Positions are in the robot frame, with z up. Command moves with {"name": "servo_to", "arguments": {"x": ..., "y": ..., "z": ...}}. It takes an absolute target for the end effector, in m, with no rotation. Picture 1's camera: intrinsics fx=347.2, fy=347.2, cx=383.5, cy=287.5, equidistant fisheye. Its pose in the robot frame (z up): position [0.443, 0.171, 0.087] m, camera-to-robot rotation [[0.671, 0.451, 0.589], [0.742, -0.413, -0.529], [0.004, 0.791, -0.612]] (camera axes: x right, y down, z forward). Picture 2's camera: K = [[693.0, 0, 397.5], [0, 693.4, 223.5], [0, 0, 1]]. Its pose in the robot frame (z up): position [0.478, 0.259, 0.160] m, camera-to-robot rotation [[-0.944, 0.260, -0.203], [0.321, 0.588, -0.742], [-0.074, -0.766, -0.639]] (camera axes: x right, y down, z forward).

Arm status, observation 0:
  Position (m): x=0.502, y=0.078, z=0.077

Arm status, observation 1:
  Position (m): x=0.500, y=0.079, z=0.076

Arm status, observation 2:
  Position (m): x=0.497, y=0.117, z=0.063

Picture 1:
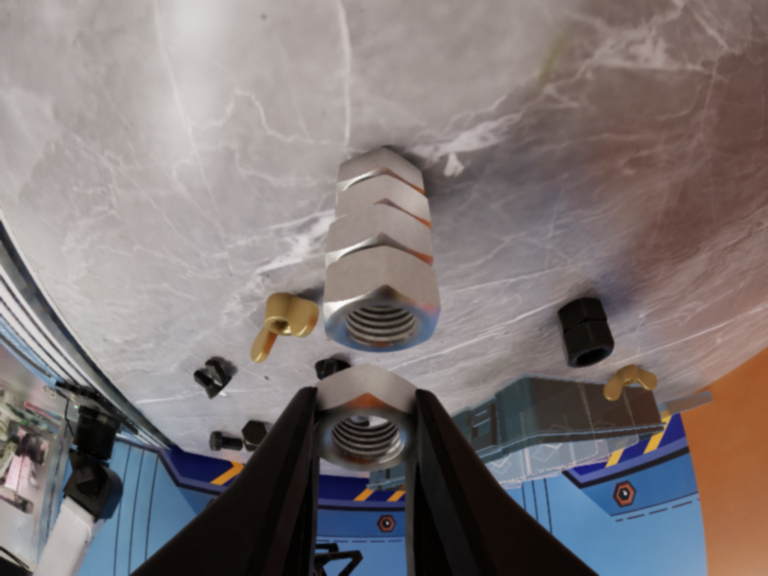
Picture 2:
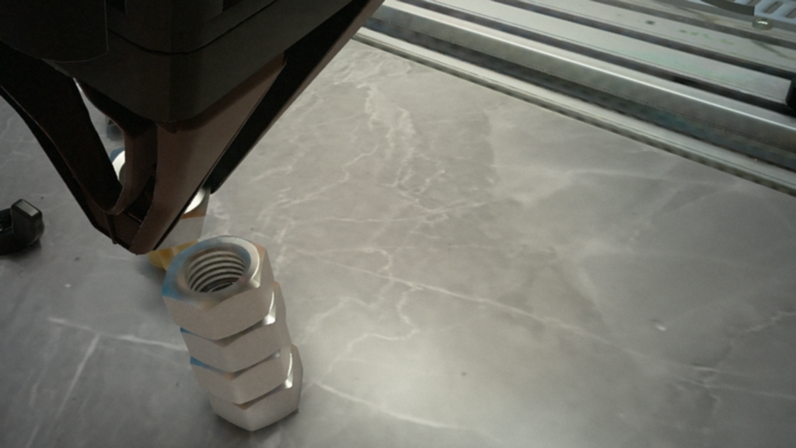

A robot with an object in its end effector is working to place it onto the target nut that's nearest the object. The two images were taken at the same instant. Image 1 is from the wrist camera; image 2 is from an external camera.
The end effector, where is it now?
x=0.497, y=0.117, z=0.063
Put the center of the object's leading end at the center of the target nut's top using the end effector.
{"name": "servo_to", "arguments": {"x": 0.487, "y": 0.131, "z": 0.053}}
